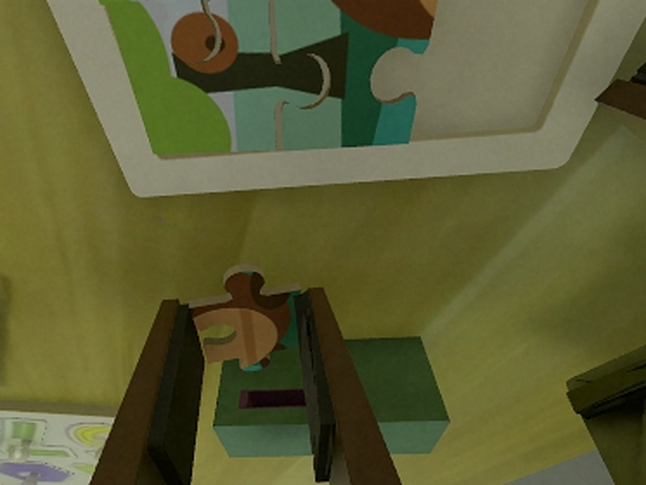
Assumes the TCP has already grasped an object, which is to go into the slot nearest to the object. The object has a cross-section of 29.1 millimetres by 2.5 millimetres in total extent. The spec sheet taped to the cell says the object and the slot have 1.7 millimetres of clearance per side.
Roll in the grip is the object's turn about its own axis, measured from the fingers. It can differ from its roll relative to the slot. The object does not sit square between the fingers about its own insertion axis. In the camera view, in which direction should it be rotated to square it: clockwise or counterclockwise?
Clockwise
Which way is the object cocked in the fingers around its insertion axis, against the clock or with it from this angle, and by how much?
Against the clock, 6.2°
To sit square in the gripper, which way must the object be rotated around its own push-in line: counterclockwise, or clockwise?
It must be rotated clockwise, by 6.2 degrees.
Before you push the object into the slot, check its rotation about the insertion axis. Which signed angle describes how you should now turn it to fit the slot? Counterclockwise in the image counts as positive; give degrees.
-11.7°
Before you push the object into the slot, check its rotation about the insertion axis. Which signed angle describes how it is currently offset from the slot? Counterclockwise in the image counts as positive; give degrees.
+11.7°
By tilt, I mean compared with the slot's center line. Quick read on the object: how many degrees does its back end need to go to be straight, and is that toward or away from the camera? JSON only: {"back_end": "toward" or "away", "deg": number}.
{"back_end": "away", "deg": 2.8}
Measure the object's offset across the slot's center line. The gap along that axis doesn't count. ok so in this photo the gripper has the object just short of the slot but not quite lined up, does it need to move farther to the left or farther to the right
farther to the right
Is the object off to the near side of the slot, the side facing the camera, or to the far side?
far
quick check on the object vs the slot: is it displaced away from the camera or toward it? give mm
away from the camera, 6 mm
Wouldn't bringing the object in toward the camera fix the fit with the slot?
Yes
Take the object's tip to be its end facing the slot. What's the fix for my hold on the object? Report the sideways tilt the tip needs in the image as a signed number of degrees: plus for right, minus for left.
3.4°
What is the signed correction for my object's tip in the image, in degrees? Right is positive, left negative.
3.4°
